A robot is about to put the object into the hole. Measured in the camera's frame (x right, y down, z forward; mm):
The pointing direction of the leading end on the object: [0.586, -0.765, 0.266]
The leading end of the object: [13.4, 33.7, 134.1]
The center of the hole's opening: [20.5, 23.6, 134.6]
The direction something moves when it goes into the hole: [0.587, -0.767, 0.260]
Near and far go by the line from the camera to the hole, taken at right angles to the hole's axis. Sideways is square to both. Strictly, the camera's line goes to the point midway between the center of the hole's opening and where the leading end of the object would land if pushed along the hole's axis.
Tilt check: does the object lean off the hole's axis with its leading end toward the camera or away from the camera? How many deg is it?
0.4° away

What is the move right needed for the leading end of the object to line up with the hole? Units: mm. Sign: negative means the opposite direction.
0.1

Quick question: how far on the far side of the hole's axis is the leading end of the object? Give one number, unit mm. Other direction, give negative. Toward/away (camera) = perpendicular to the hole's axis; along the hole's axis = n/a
2.7
